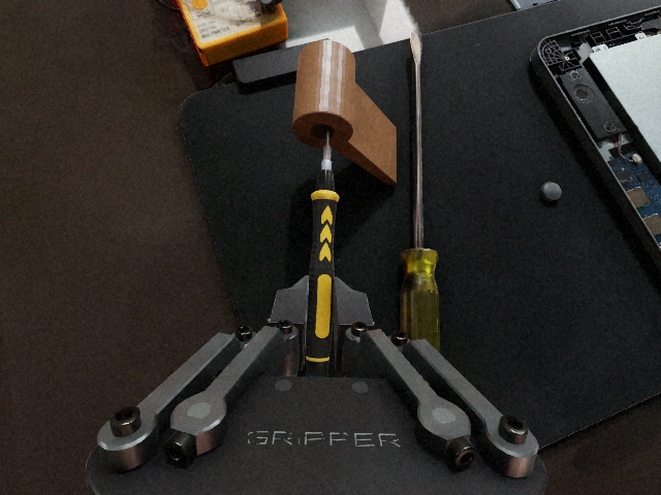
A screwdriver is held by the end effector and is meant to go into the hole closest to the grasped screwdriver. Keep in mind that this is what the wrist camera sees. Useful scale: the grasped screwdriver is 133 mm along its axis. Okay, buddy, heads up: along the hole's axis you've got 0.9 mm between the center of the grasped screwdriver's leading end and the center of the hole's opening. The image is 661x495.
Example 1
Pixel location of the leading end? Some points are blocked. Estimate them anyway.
(328, 130)
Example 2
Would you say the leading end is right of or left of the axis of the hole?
Right
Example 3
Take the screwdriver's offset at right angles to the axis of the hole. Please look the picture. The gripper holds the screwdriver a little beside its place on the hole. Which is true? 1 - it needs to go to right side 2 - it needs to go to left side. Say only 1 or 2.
2
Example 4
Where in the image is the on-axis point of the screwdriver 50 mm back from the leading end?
(323, 223)
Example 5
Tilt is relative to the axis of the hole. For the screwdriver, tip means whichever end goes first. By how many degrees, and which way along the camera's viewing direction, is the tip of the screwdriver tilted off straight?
12° toward the camera
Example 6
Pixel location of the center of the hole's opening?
(322, 131)
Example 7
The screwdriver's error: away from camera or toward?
Toward the camera.
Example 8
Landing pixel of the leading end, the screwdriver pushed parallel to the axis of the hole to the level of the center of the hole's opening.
(328, 129)
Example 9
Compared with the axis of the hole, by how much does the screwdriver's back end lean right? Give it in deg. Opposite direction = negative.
1
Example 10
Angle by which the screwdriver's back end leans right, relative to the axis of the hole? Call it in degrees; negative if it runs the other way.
1
